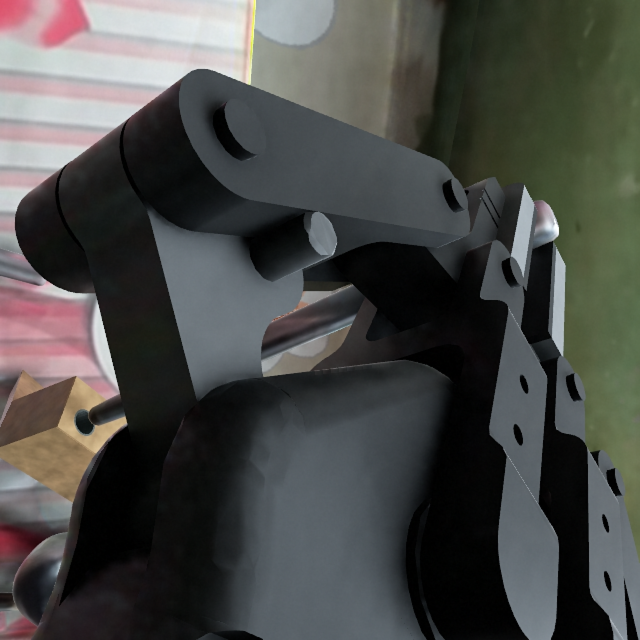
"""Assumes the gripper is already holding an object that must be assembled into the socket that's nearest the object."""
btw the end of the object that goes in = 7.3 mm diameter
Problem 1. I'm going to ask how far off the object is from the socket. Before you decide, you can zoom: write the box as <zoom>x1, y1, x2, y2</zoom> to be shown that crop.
<zoom>40, 360, 140, 460</zoom>
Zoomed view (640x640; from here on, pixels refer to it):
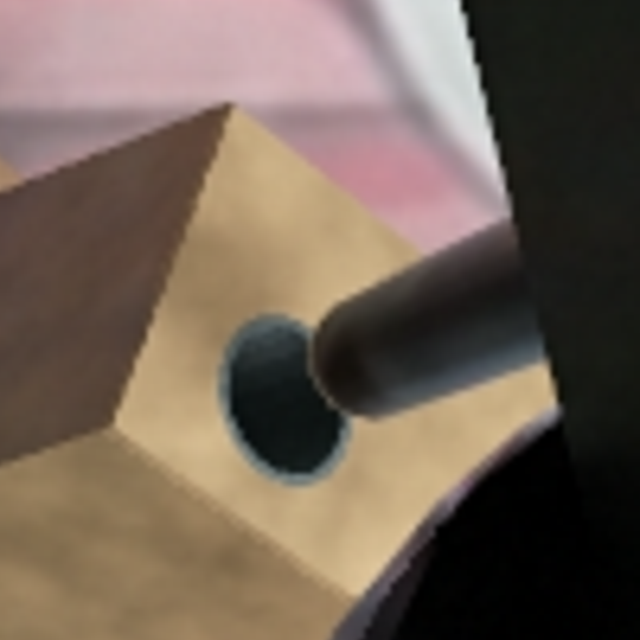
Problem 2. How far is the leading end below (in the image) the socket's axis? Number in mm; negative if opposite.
-0.6
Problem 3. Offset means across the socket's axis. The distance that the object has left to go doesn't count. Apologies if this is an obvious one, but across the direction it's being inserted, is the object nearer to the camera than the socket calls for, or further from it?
nearer
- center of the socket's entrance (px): (286, 400)
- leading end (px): (350, 366)
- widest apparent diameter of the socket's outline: 151 px
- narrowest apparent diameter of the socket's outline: 111 px
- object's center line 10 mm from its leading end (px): (477, 310)
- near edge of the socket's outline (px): (232, 419)
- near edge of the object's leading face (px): (301, 383)
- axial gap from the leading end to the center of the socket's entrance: 5.6 mm
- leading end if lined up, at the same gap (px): (365, 372)
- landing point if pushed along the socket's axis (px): (271, 394)
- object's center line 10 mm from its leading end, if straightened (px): (495, 314)
